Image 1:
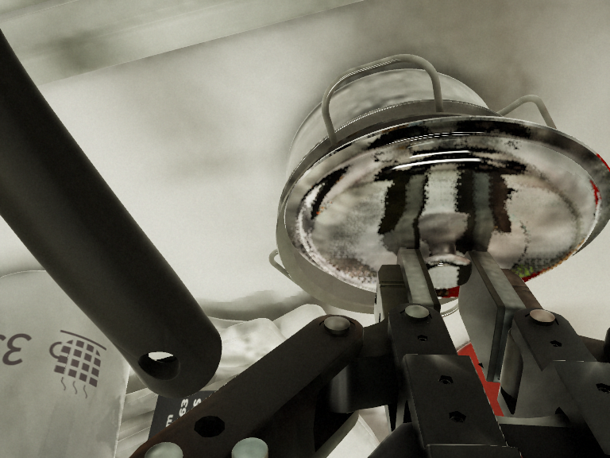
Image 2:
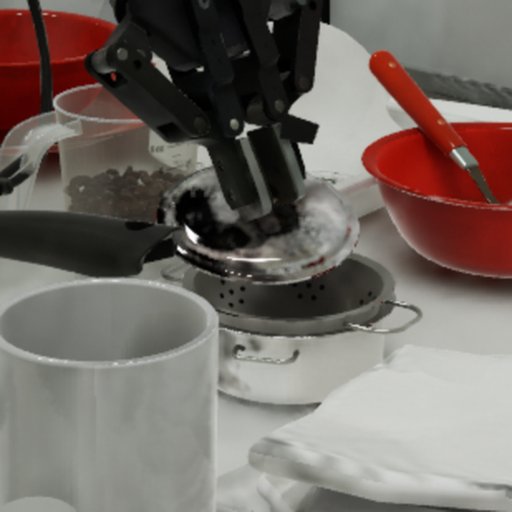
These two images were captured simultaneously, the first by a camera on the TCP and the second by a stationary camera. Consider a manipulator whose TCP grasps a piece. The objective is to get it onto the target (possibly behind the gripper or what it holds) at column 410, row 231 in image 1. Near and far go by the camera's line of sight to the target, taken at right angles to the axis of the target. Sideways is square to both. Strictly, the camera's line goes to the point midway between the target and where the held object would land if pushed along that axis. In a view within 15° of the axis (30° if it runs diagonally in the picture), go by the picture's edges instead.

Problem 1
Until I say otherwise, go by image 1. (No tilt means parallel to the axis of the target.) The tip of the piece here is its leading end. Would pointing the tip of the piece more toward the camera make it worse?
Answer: Yes

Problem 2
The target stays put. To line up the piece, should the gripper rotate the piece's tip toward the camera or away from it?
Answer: Rotate the tip 11° away from the camera.

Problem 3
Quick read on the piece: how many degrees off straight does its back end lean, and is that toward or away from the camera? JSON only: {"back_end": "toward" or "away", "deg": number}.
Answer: {"back_end": "away", "deg": 11}

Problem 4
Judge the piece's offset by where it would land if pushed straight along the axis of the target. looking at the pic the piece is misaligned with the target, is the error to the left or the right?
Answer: to the right

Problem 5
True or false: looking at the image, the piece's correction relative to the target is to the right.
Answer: False

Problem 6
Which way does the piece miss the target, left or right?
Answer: right

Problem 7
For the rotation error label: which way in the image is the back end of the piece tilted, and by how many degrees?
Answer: Left, 13°

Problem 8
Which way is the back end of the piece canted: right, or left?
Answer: It's canted left.

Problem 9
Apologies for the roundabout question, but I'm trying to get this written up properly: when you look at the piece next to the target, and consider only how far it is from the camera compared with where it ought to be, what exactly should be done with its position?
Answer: Move it farther from the camera

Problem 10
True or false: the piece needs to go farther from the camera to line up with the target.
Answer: True
